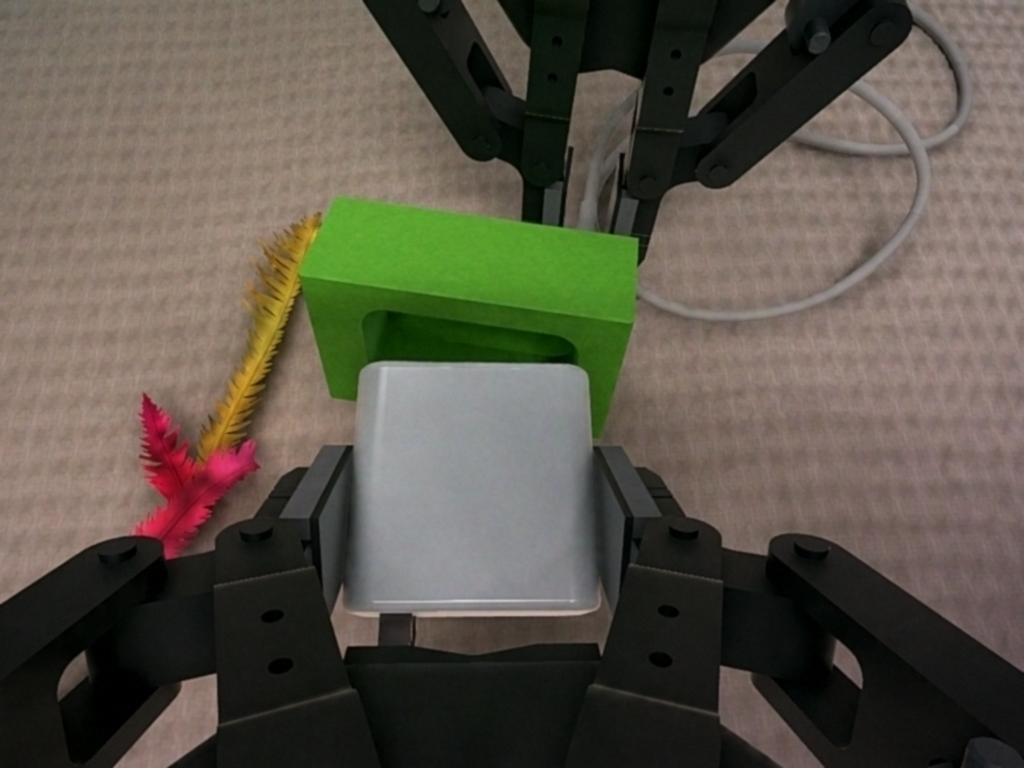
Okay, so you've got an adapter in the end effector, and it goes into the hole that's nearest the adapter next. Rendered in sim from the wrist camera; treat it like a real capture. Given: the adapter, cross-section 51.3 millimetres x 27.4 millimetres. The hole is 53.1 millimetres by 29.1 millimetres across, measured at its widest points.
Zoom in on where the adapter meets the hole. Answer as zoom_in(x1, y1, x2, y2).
zoom_in(160, 210, 710, 760)
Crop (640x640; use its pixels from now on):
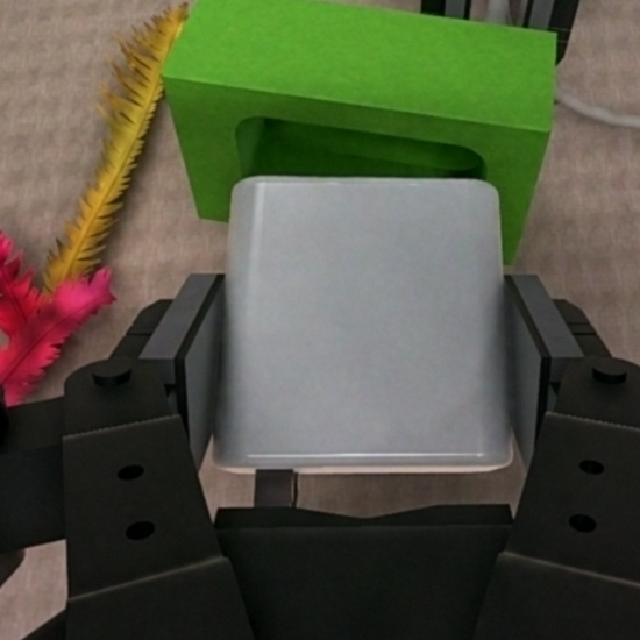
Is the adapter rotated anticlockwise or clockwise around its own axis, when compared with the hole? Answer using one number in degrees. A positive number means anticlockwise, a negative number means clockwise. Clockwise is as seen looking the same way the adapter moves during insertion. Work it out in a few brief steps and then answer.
Across its leading end, its midline runs from [238, 198] to [491, 201]
Matched to the hole, that would run from [239, 199] to [491, 200]
So it's rolled about 2° clockwise
=> -2
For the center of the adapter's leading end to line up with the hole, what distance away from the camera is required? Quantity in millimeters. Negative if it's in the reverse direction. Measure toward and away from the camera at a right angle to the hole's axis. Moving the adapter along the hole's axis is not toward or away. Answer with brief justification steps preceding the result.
Leading end at [366, 200], hole at [359, 177]
Gap along the axis ≈ 9.5 mm
Pushed straight in, it lands at [374, 165]
Its miss has a component of 15.1 px nearer to the camera
Scale that way ≈ 2.99 px/mm
Offset = 15.1 / 2.99 = 5.1 mm
=> 5.1
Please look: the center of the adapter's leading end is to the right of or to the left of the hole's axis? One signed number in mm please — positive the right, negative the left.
2.5
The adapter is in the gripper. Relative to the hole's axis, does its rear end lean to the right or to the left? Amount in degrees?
right, 12°
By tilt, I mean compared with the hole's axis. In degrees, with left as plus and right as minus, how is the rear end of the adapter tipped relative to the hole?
-12°
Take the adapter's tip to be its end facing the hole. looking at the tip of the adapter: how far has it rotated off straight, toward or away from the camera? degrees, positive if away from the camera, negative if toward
-15°
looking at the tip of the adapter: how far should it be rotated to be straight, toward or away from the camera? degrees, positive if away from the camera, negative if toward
+15°
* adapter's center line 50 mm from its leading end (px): [363, 460]
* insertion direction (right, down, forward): [0.15, -0.78, 0.61]
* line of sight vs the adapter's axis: 69°
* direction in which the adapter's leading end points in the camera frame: [-0.01, -0.93, 0.36]
